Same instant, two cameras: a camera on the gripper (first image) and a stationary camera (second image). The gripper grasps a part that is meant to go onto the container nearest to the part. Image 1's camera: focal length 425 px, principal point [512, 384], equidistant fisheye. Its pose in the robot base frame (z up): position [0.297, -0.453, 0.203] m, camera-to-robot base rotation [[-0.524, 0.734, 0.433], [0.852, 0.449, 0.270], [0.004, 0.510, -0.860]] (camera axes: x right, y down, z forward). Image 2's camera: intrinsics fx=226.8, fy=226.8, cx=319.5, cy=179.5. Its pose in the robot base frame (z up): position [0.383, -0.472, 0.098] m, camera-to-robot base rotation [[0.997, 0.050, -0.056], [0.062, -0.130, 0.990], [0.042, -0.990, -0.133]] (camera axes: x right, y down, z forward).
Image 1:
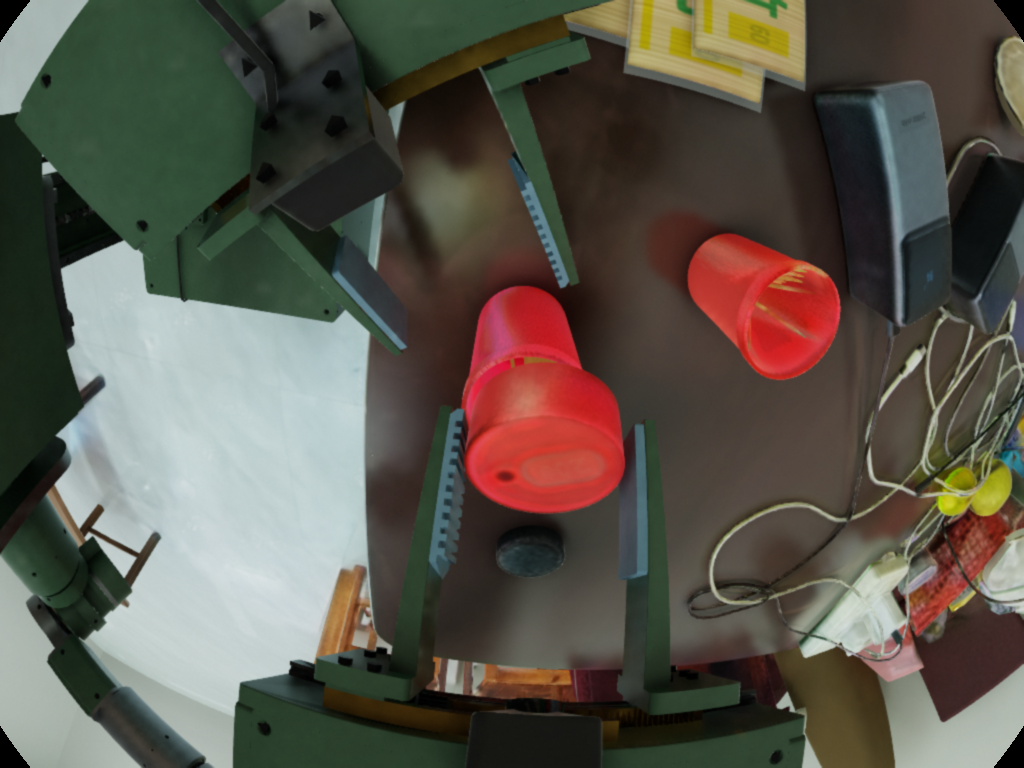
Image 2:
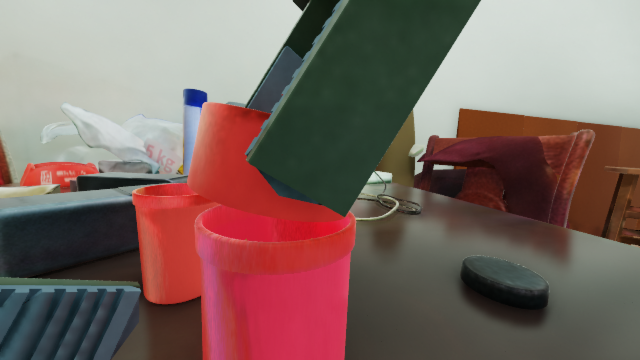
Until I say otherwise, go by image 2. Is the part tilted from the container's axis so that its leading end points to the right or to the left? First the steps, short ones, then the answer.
Leading end at [274, 193]
10 mm back along its center line: [280, 164]
If it were straight, that would be at [274, 163]
The difference has a component of 6.1 px to the right
At about 3.08 px/mm, that's 6.1 / 3.08 = 2.0 mm
Its tail end leans asin(2.0 / 10) = 12° that way, so its leading end points to the left
=> Left

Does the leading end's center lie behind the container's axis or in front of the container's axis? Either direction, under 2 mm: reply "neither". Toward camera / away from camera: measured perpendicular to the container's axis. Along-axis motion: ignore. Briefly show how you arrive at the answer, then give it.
Image 2: leading end at [274, 193], container at [280, 213]
Image 1: leading end at [545, 420], container at [528, 412]
Let g be the gap along the axis, d the offset away from image 2's camera, and s the offset to the right in image 2
s ≈ -2.1 mm
In image 2 it looks 6.7 mm out along the axis: 0.96 g + 0.28 d = 6.7
In image 1 it looks 5.9 mm across the axis (right is positive): 0.93 d - 0.37 s = 5.9
Solving: g = 5.4 mm, d = 5.5 mm
=> Behind
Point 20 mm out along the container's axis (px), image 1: [530, 448]
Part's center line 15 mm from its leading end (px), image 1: [544, 453]
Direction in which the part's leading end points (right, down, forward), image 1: [0.08, -0.66, 0.75]
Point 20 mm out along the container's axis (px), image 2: [281, 149]
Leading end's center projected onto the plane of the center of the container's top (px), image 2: [273, 208]
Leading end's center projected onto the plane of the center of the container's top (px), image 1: [544, 411]
